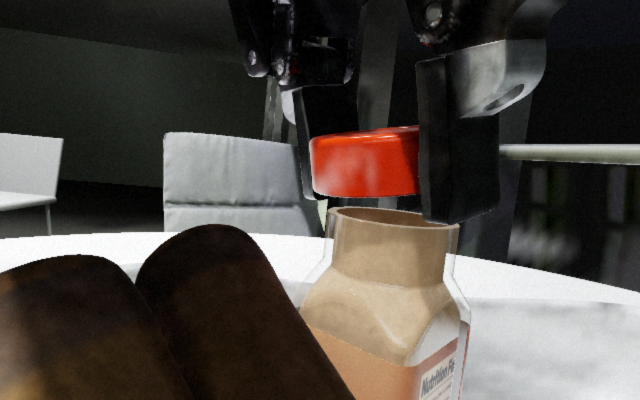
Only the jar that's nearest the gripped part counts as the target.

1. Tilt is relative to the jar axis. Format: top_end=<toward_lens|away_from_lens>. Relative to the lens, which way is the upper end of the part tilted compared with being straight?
top_end=toward_lens

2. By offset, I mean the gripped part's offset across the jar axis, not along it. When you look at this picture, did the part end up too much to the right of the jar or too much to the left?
left

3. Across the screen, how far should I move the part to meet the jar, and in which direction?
2.3 mm to the right

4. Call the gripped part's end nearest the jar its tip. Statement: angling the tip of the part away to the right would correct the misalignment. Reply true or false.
false

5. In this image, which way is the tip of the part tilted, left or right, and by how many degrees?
Right, 10 degrees

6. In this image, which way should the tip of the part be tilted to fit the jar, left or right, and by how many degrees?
Left, 10 degrees
